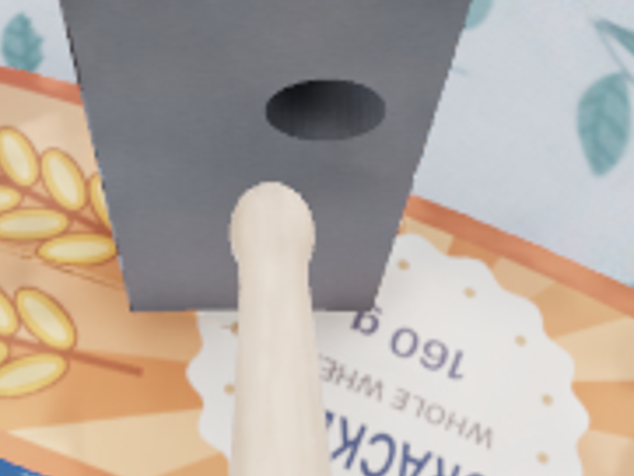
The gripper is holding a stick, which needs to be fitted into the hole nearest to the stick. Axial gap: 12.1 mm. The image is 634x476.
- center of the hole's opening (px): [325, 111]
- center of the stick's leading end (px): [269, 184]
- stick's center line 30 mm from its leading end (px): [278, 397]
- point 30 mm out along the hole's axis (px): [334, 302]
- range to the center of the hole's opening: 16.2 cm
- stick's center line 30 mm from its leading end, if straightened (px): [274, 389]
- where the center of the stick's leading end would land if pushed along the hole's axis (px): [267, 112]
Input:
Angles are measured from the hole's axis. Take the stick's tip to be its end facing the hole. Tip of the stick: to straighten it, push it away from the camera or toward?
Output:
Away
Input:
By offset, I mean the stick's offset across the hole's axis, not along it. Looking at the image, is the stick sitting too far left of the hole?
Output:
Yes
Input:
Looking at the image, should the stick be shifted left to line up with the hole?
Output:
No
